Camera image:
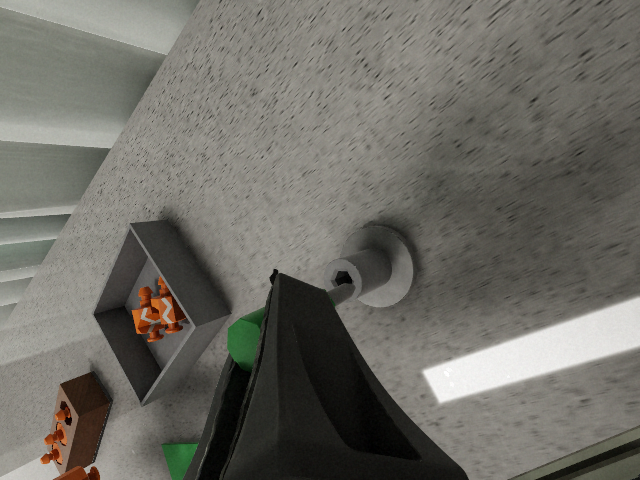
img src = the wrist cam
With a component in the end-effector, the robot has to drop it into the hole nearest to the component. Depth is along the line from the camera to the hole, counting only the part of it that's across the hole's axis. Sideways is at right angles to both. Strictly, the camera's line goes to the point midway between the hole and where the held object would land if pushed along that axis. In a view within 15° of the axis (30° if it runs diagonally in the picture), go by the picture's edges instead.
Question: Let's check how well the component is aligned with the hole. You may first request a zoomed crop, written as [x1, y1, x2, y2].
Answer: [300, 220, 410, 330]
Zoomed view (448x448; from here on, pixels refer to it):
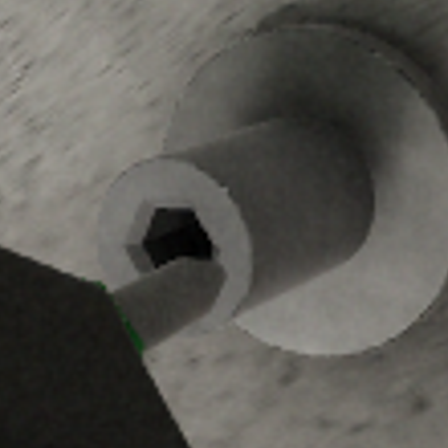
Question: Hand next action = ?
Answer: Swing the component's back end 2° toward the top of the picture and 4° away from the viewer, pivoting on its leading end. Move the component 4.7 mm toward the top of the picture and 9.6 mm away from the viewer. Then push it straight in.
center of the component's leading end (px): (215, 274)
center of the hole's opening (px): (171, 247)
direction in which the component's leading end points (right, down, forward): [0.50, -0.14, 0.85]
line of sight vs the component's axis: 30°
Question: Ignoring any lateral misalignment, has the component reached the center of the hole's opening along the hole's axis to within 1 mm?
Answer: no
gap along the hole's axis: 8.0 mm
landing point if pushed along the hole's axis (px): (249, 258)
